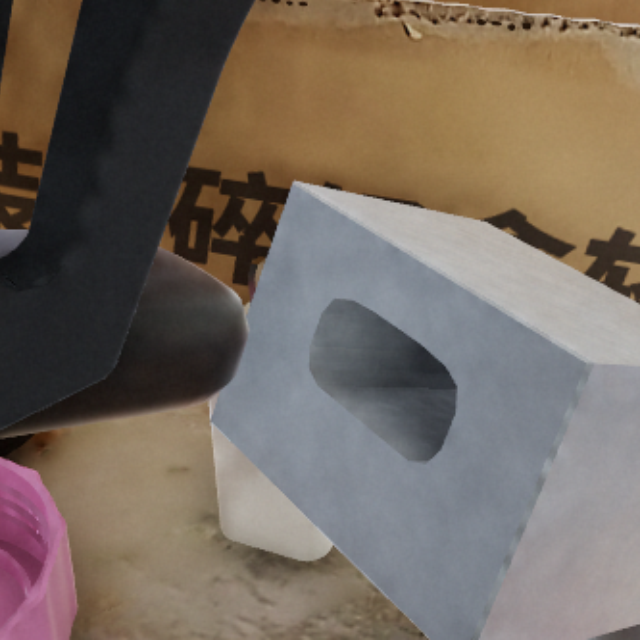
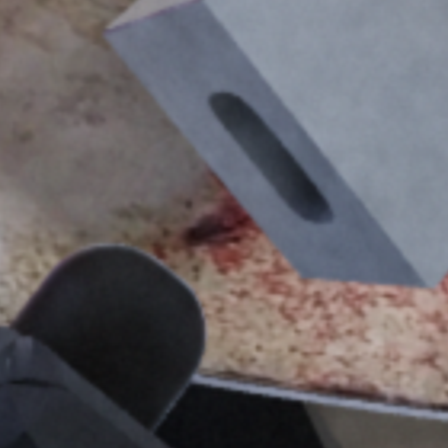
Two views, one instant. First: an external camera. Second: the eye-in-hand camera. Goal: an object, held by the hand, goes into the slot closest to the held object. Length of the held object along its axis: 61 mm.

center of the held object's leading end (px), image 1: (206, 309)
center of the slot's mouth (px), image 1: (378, 374)
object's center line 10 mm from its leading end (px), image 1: (138, 314)
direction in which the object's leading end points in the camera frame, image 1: [0.57, 0.00, 0.82]
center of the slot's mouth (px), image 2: (272, 159)
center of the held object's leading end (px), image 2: (165, 268)
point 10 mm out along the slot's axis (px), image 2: (235, 198)
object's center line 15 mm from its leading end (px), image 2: (110, 342)
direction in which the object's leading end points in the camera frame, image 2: [0.58, -0.73, 0.37]
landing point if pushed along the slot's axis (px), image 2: (282, 147)
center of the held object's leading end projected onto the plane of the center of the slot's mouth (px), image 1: (383, 325)
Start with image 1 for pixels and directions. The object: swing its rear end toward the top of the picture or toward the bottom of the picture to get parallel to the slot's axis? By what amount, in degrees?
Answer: 7 degrees up
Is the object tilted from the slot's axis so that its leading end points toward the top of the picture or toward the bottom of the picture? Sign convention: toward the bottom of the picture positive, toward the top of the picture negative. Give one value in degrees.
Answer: -7
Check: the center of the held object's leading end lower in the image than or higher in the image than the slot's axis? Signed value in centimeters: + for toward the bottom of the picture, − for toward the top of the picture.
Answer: -0.7
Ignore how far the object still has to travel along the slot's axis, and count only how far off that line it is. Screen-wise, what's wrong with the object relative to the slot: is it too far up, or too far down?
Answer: It's too far up on the screen.
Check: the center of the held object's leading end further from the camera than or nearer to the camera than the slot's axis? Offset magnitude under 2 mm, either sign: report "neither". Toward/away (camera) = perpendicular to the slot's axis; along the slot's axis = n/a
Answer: neither
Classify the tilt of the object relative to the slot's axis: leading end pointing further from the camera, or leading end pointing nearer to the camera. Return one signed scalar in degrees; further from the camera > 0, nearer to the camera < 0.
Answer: 8
